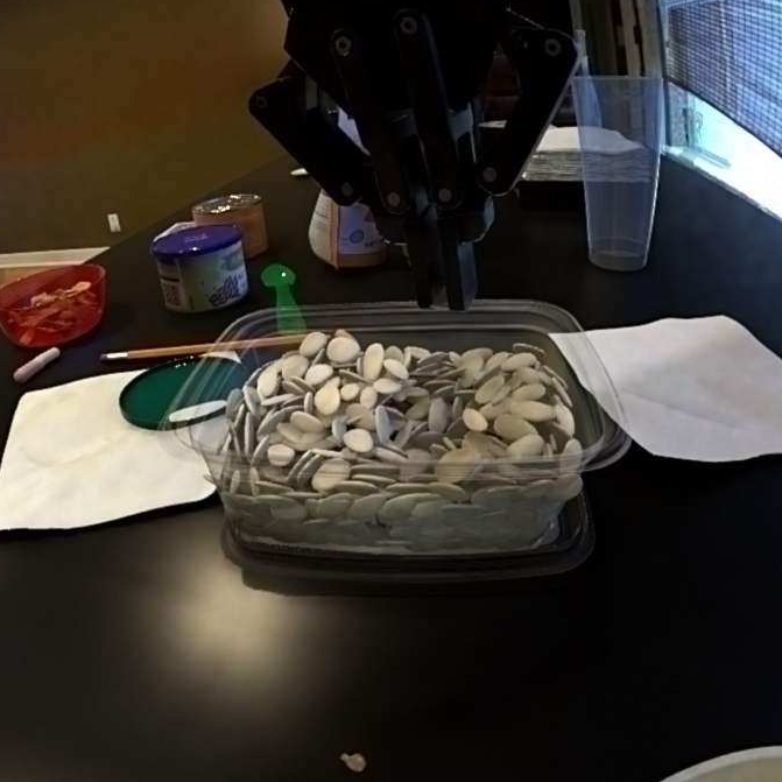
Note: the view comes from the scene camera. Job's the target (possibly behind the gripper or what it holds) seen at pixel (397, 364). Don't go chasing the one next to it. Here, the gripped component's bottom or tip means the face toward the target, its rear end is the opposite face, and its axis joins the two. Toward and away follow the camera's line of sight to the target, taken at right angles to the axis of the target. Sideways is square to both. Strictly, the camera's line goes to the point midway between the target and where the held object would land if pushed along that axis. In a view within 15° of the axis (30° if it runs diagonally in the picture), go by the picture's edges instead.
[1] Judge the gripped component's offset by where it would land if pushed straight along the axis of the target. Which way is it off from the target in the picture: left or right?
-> Right

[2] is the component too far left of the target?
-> no

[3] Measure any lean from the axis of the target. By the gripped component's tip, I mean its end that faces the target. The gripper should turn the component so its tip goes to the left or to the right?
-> So the tip goes to the left.

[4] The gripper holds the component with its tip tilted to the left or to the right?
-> The tip is tilted to the right.

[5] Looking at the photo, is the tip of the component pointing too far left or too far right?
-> It's pointing too far right.

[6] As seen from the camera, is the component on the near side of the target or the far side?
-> near

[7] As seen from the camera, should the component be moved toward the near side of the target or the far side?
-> far
